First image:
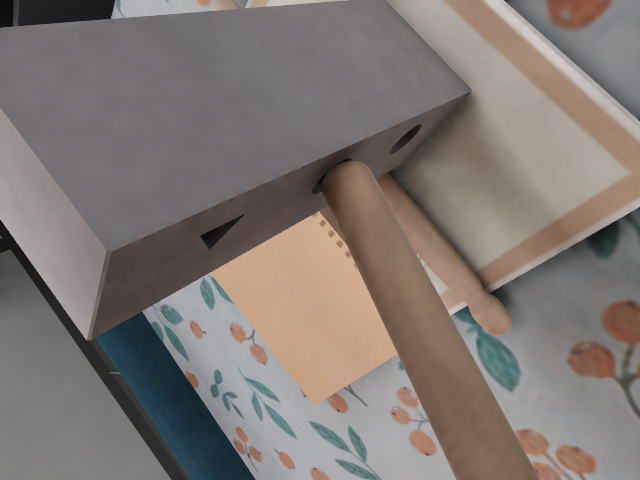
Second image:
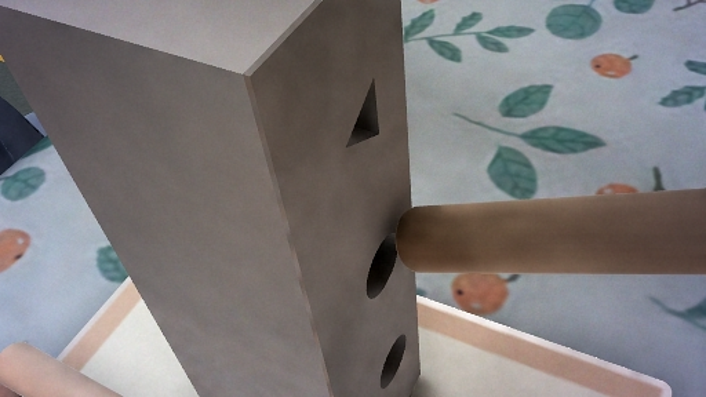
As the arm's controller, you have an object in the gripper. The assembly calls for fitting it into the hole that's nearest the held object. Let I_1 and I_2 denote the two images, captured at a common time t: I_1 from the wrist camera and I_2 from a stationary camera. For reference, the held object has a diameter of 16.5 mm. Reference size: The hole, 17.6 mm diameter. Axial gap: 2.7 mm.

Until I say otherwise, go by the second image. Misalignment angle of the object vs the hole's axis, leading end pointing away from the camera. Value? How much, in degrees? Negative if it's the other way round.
+18
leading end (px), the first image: [341, 171]
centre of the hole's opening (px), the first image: [331, 176]
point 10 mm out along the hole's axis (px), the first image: [351, 198]
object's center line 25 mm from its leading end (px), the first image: [373, 235]
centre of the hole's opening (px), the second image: [382, 266]
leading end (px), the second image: [404, 239]
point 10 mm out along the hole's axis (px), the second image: [418, 279]
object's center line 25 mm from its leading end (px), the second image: [495, 237]
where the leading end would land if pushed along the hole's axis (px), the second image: [395, 236]
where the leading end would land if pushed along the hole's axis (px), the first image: [335, 165]
